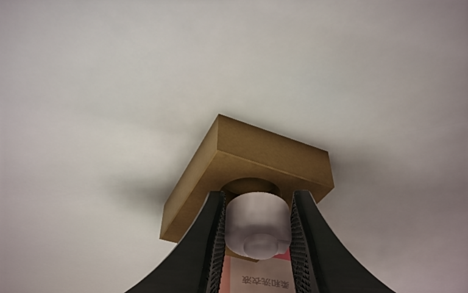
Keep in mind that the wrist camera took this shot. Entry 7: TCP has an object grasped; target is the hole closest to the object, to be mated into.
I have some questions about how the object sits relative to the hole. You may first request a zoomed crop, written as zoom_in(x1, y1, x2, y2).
zoom_in(170, 150, 310, 290)
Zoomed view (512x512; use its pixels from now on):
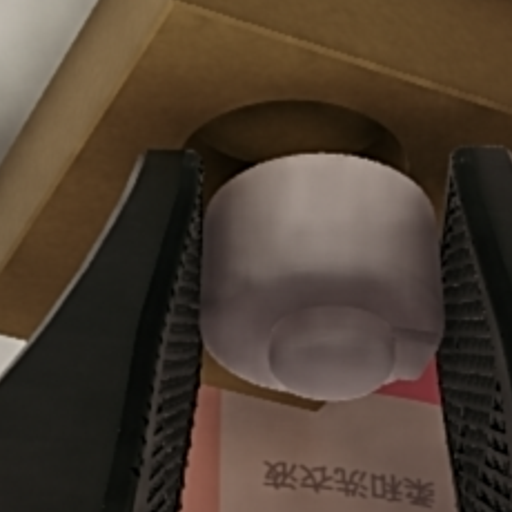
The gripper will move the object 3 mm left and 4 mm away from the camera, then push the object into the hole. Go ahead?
Yes. It's already straight, so go ahead.
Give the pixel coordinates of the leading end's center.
x=319, y=219
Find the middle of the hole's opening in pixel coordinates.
x=291, y=173
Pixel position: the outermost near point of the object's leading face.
x=318, y=148
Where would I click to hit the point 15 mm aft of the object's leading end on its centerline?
x=321, y=341
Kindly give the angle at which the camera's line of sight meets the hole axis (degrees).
53 degrees
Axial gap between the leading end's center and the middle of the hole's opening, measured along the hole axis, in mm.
10 mm
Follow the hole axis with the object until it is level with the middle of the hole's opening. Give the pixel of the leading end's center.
x=317, y=149
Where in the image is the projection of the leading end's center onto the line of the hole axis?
x=292, y=243
